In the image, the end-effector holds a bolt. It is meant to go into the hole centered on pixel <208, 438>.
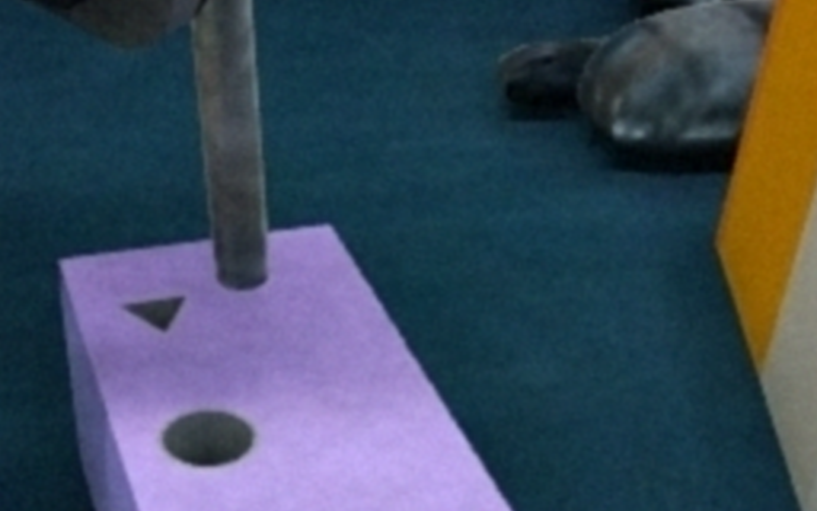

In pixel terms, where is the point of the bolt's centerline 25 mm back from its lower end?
[222, 33]

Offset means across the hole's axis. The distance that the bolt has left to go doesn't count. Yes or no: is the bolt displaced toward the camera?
No

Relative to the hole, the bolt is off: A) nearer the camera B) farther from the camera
B

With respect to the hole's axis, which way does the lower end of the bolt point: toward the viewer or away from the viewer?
toward

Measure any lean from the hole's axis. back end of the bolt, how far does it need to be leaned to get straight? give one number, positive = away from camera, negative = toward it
-2°

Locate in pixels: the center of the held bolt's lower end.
[243, 279]

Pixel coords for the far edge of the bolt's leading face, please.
[242, 266]

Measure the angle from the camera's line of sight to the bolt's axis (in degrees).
62 degrees

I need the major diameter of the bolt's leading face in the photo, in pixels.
54 px

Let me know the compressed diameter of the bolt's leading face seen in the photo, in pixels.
26 px

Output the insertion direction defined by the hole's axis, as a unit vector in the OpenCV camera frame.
[-0.02, 0.74, 0.68]

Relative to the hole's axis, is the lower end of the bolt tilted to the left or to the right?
right

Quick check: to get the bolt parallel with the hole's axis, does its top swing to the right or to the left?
right

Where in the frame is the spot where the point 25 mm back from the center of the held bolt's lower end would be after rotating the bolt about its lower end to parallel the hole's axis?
[239, 36]
